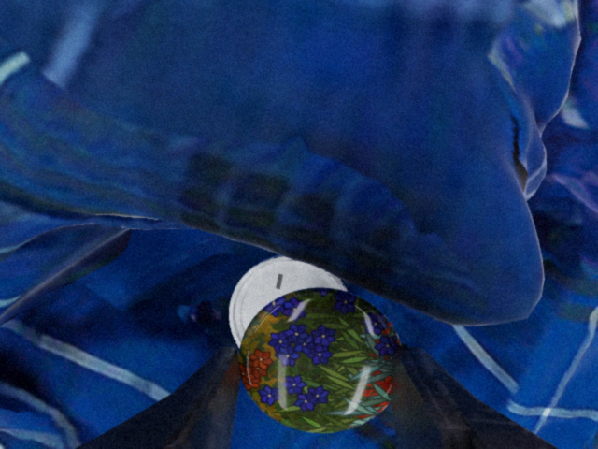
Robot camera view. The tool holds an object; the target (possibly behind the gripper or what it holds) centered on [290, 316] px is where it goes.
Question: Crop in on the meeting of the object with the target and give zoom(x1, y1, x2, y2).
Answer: zoom(120, 99, 470, 449)
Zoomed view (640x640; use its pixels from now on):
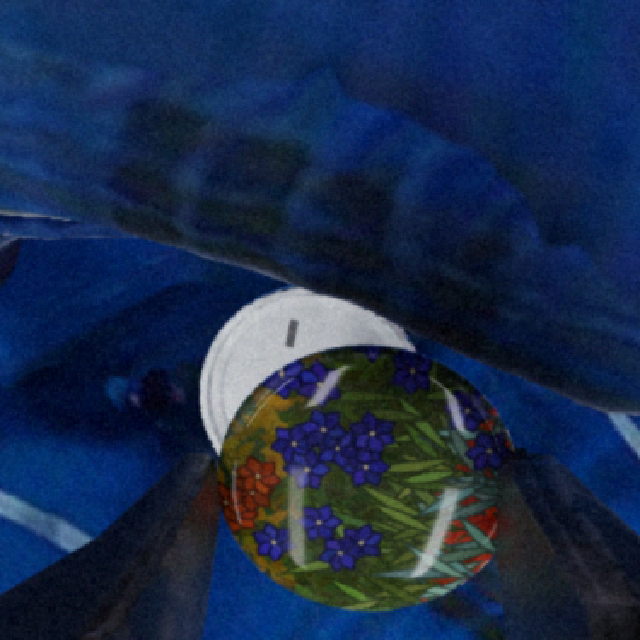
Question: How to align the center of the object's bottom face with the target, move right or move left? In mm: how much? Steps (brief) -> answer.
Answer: Leading end at [367, 478], target at [312, 398]
Gap along the axis ≈ 37.0 mm
Pushed straight on, it lands at [369, 399]
Its miss has a component of 57.1 px right
Scale that way ≈ 5.48 px/mm
Offset = 57.1 / 5.48 = 10.4 mm
Answer: 10.4 mm left
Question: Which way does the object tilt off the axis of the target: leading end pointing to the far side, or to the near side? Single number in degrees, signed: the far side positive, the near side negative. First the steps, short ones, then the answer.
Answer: Leading end at [367, 478]
10 mm back along its center line: [366, 519]
If it were straight, that would be at [366, 507]
The difference has a component of 12.4 px to the far side
At about 6.99 px/mm, that's 12.4 / 6.99 = 1.8 mm
Its back end leans asin(1.8 / 10) = 10° that way, so its leading end points to the near side
Answer: -10
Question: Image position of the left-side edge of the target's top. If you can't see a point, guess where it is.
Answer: [198, 383]
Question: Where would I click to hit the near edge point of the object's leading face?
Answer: [385, 343]
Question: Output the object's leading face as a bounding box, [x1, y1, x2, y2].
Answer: [219, 342, 516, 602]
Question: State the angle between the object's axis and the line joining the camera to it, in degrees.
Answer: 33
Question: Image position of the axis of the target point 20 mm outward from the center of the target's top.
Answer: [304, 436]
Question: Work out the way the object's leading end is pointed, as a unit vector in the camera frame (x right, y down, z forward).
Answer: [0.04, -0.32, 0.95]
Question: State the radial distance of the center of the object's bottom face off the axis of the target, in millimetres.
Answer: 10.5
